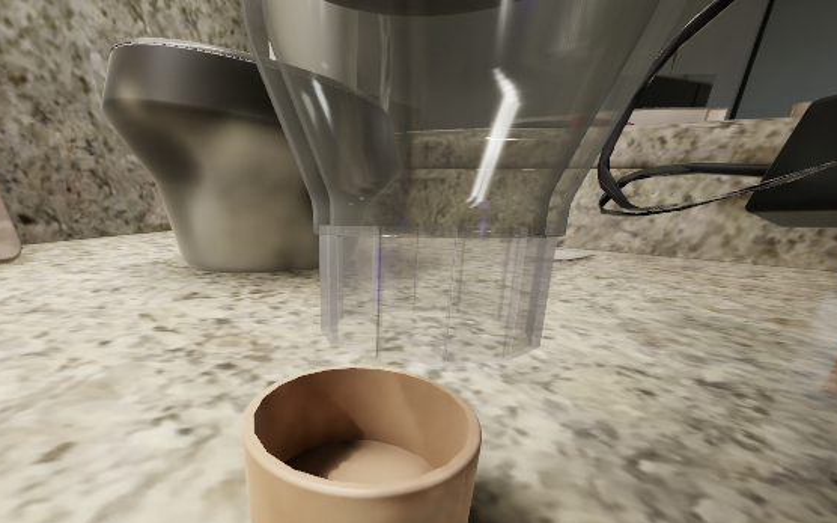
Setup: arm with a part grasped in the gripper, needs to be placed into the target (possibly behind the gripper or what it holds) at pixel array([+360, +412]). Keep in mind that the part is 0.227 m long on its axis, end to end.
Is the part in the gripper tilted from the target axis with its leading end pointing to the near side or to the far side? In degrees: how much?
near side, 5°
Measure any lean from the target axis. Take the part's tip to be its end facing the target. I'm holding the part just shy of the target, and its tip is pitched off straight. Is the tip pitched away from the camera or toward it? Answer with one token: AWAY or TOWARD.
TOWARD
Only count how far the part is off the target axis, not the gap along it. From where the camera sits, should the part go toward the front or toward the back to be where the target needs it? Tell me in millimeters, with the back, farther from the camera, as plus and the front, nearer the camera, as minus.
-6.1 mm
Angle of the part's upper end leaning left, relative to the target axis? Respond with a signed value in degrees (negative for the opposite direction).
1
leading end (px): [425, 330]
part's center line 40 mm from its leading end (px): [441, 91]
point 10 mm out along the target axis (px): [361, 367]
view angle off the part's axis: 76°
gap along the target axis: 15.8 mm
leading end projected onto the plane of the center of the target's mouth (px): [418, 401]
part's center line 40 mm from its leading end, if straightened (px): [449, 86]
